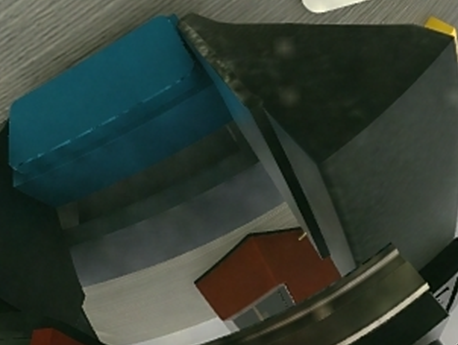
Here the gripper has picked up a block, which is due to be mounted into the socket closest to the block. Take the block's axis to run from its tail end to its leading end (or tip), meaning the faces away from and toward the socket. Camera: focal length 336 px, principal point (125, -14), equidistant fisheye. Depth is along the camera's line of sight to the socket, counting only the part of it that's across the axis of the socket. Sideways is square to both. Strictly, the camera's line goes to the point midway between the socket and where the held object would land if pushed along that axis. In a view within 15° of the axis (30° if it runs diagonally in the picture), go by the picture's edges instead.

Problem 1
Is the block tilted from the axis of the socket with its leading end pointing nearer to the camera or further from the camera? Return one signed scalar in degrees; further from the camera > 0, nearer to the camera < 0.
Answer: 9
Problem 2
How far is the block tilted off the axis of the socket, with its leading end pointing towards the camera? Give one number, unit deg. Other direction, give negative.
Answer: -9
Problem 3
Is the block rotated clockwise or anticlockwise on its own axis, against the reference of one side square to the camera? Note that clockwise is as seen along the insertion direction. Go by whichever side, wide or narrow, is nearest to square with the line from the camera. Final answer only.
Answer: clockwise
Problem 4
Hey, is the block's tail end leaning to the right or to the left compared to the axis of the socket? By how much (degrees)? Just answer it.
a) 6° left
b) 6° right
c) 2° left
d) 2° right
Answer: a
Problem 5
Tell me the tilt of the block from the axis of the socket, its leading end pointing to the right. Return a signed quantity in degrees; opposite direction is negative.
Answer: 6
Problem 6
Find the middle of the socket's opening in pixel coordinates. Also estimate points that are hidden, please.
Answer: (135, 160)
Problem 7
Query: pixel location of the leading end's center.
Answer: (128, 130)
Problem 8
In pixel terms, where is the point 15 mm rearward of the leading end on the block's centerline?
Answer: (104, 107)
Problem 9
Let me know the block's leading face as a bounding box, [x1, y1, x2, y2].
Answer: [47, 50, 239, 208]
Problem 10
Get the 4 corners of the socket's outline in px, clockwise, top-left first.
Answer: (56, 162), (204, 87), (242, 148), (57, 231)
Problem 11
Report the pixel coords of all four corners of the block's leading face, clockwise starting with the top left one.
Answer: (47, 134), (196, 50), (239, 116), (54, 208)
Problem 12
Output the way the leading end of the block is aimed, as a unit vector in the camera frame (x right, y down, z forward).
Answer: [0.48, 0.72, 0.50]
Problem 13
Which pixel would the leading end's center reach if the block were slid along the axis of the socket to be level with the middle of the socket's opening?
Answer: (146, 152)
